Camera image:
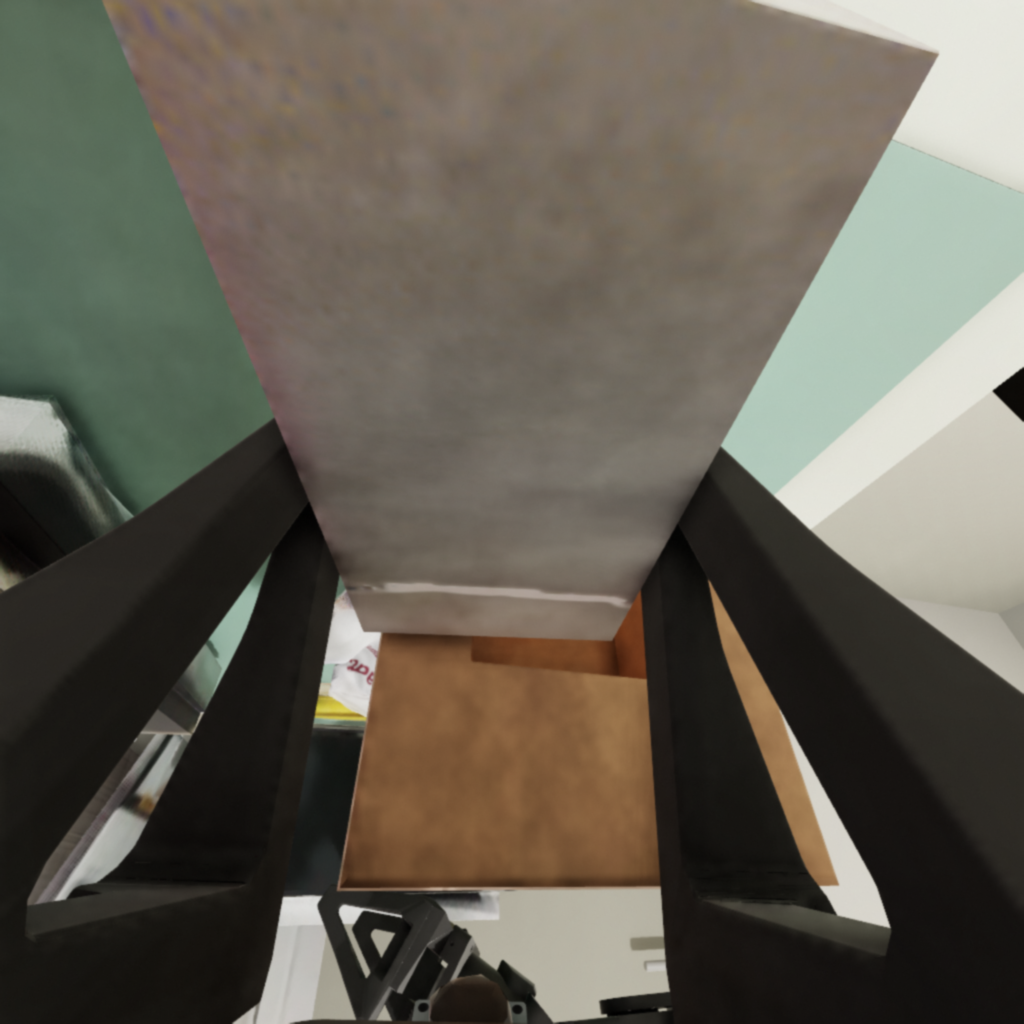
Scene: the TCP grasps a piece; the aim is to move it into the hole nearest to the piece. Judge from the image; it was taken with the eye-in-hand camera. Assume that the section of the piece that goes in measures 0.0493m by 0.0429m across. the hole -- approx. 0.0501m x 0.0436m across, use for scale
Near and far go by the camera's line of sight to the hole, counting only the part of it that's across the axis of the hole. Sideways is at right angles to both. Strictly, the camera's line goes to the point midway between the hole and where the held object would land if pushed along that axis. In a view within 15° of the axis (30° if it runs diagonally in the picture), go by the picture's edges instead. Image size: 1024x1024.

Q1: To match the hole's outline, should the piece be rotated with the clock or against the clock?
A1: against
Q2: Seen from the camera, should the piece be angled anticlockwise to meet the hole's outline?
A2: Yes
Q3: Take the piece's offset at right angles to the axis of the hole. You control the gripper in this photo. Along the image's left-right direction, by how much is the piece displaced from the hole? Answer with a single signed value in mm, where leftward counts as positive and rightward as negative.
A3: +20.9 mm
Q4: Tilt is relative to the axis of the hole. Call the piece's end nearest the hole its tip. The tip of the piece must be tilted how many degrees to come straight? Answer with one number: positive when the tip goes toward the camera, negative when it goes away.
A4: +9°
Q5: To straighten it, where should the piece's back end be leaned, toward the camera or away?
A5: It should be leaned away from the camera.
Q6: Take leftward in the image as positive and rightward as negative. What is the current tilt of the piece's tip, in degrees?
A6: -12°
